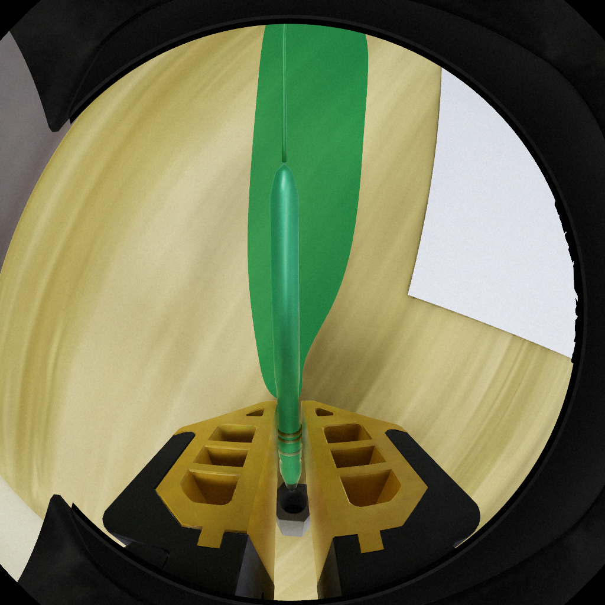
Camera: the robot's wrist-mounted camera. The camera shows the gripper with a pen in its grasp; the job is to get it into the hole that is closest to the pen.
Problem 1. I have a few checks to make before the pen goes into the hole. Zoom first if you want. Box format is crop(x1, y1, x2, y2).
crop(240, 440, 340, 540)
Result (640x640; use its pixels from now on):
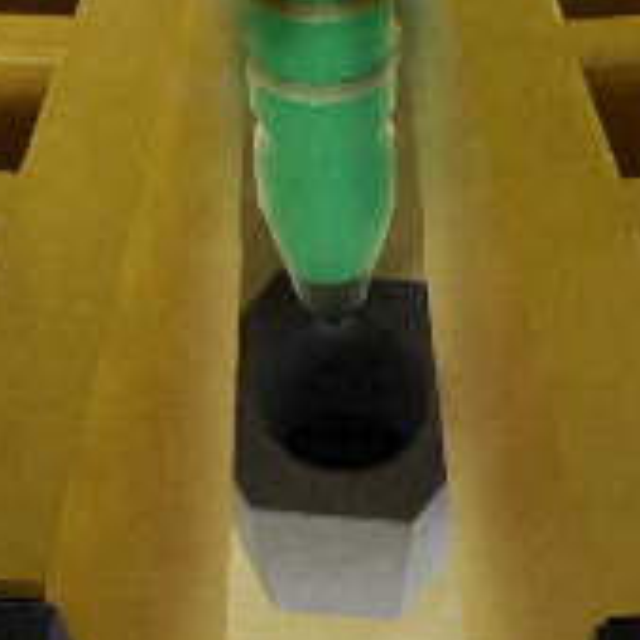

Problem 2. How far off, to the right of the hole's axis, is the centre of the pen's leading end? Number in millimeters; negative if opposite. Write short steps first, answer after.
Leading end at [333, 318], hole at [343, 393]
Gap along the axis ≈ 6.3 mm
Pushed straight in, it lands at [333, 343]
Its miss has a component of 8.8 px left
Scale that way ≈ 14.03 px/mm
Offset = 8.8 / 14.03 = 0.6 mm
=> -0.6

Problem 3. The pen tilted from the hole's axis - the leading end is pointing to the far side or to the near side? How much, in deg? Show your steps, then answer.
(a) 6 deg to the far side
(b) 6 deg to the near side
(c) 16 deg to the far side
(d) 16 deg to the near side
Leading end at [333, 318]
30 mm back along its center line: [320, 42]
If it were straight, that would be at [328, 157]
The difference has a component of 123.8 px to the far side
At about 15.09 px/mm, that's 123.8 / 15.09 = 8.2 mm
Its tail end leans asin(8.2 / 30) = 16° that way, so its leading end points to the near side
=> d

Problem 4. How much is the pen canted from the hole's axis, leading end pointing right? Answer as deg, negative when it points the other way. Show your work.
Leading end at [333, 318]
30 mm back along its center line: [320, 42]
If it were straight, that would be at [328, 157]
The difference has a component of 7.1 px left
At about 17.58 px/mm, that's 7.1 / 17.58 = 0.4 mm
Its tail end leans asin(0.4 / 30) = 1° that way, so its leading end points right
=> 1

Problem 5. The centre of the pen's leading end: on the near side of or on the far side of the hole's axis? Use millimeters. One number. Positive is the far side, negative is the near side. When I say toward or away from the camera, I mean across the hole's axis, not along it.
4.1
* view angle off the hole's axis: 16 deg
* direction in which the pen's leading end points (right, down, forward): [0.00, 0.96, 0.29]
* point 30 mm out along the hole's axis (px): [341, 259]
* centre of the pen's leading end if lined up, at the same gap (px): [343, 370]
